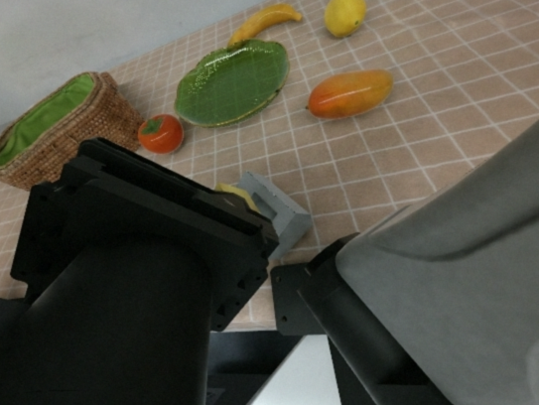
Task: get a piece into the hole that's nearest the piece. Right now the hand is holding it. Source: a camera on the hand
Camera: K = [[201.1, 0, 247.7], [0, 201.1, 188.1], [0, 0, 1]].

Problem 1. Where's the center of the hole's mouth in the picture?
[256, 216]
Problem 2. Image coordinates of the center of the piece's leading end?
[243, 214]
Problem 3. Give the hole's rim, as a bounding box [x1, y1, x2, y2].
[237, 191, 278, 242]
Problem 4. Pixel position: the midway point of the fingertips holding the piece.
[230, 209]
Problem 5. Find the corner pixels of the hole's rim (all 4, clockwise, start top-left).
[254, 191], [278, 213], [258, 242], [237, 218]
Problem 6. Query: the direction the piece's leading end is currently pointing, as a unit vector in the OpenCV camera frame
[0.74, 0.29, 0.61]
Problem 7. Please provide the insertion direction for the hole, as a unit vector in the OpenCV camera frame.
[0.62, 0.14, 0.77]
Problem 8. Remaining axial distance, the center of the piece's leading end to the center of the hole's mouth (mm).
30.5 mm
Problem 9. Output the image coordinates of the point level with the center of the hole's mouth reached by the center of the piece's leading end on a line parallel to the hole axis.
[261, 215]
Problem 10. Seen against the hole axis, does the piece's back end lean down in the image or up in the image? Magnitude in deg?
up, 10 deg
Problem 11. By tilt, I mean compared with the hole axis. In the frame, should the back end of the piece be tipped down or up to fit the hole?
down
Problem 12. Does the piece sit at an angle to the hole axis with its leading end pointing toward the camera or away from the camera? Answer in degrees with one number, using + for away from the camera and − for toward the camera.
-11
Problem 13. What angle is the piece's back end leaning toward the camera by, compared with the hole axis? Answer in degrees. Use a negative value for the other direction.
-11
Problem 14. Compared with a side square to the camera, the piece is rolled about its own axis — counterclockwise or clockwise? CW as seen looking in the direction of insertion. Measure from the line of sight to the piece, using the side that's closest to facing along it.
clockwise
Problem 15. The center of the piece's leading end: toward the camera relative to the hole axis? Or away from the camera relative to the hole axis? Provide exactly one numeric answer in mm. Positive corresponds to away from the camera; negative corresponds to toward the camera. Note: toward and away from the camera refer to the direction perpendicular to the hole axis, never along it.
-6.3
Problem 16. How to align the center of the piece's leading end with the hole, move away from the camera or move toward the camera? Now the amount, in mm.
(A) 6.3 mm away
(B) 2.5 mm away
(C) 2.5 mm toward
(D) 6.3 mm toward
A
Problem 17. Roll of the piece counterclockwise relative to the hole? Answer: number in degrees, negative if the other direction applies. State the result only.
-3
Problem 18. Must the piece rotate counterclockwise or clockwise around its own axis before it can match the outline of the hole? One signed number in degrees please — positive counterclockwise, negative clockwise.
3
